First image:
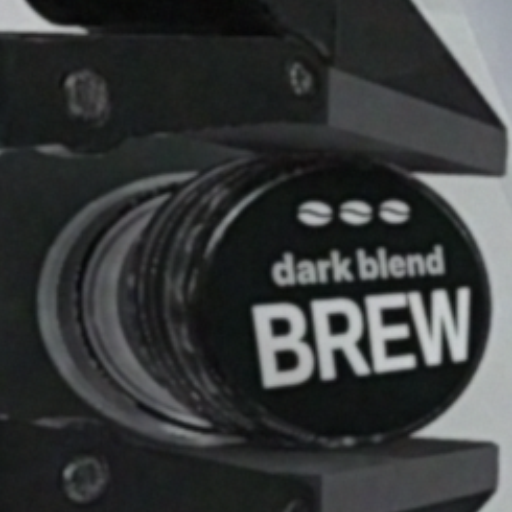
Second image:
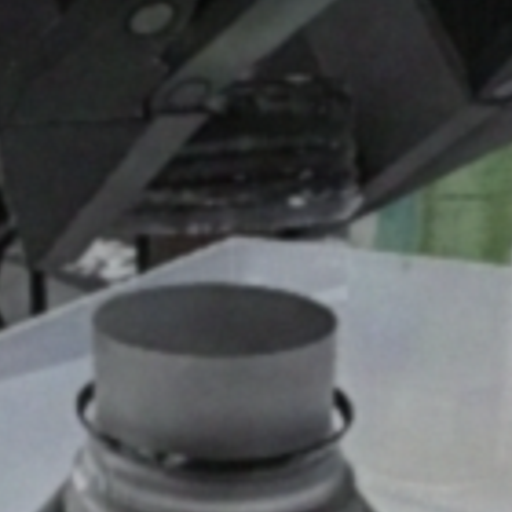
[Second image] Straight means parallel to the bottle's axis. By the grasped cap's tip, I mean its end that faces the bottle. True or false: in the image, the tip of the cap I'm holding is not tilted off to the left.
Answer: True
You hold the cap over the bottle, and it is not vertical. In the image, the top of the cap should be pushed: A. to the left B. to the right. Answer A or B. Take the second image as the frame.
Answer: B
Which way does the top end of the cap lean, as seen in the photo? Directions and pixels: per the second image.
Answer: Left
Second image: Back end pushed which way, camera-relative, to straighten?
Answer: Toward the camera.
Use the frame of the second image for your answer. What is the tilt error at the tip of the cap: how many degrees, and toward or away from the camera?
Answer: 9° toward the camera
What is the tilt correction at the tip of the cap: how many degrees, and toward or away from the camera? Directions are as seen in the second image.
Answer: 9° away from the camera
